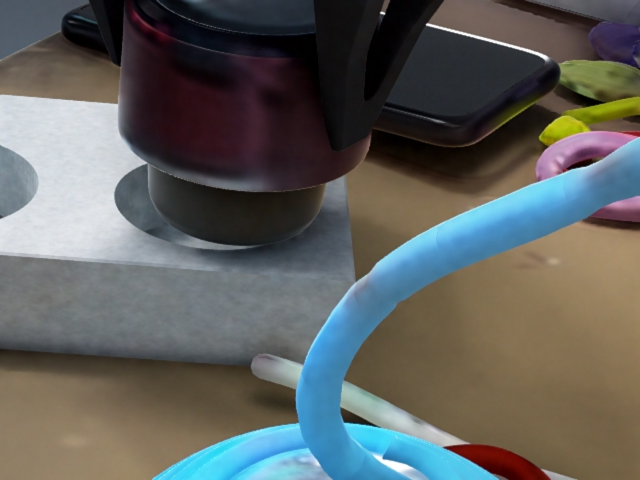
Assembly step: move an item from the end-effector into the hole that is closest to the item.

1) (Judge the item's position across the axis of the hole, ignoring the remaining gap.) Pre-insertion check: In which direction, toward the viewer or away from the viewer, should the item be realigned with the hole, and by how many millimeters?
Away from the viewer, 7.7 mm

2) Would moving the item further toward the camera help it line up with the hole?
No

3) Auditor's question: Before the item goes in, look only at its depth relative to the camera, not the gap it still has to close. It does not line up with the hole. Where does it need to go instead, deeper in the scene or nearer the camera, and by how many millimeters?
Deeper in the scene, 7.7 mm

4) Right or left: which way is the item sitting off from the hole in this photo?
right

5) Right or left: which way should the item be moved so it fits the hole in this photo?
left

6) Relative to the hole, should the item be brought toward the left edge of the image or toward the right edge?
It should be brought toward the left edge.
